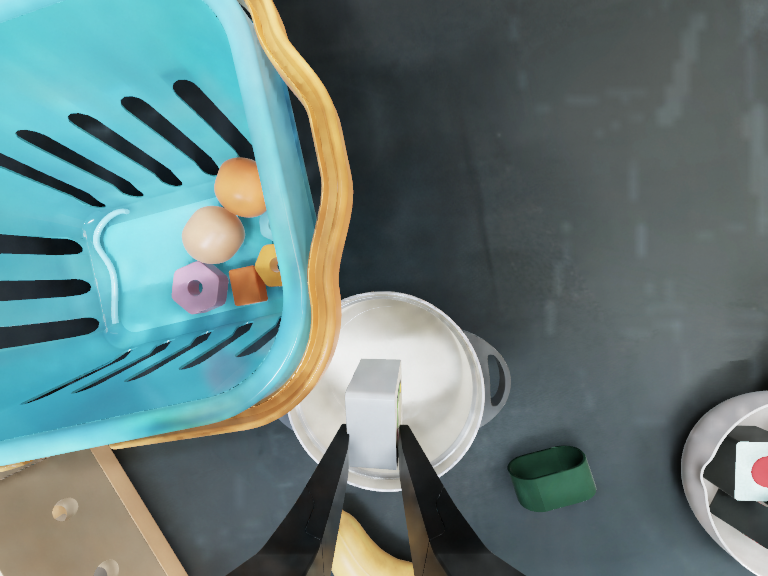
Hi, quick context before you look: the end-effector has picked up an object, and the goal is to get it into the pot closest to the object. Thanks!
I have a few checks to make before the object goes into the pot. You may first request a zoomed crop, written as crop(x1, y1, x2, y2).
crop(230, 180, 570, 520)
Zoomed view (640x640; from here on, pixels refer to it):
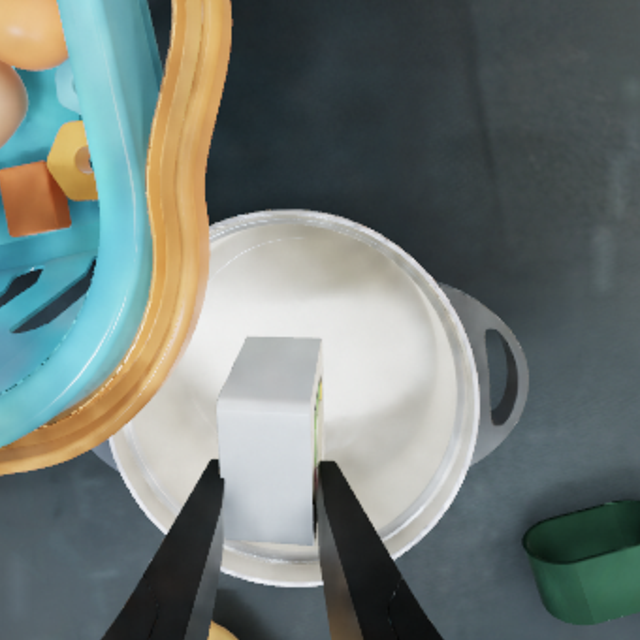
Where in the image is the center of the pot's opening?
(285, 399)
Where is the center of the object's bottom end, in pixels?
(286, 393)
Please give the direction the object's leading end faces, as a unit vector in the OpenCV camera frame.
[0.13, -0.21, 0.97]
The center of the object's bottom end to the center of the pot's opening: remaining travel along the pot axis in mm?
9.8 mm
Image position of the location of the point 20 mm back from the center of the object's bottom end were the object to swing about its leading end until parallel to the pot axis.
(279, 420)
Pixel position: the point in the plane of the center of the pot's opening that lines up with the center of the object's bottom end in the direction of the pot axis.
(289, 382)
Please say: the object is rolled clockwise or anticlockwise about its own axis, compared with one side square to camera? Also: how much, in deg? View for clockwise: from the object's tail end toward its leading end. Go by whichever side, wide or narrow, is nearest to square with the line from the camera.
15 degrees anticlockwise
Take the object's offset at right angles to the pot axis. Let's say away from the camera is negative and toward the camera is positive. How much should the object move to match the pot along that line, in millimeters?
-5.3 mm
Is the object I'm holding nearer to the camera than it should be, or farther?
It's nearer than it should be.
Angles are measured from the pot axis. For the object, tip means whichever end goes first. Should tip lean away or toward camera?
away
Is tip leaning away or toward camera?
toward
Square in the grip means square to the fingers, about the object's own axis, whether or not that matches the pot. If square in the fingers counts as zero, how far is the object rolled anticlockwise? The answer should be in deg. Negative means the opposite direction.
+4
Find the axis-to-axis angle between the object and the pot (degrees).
11
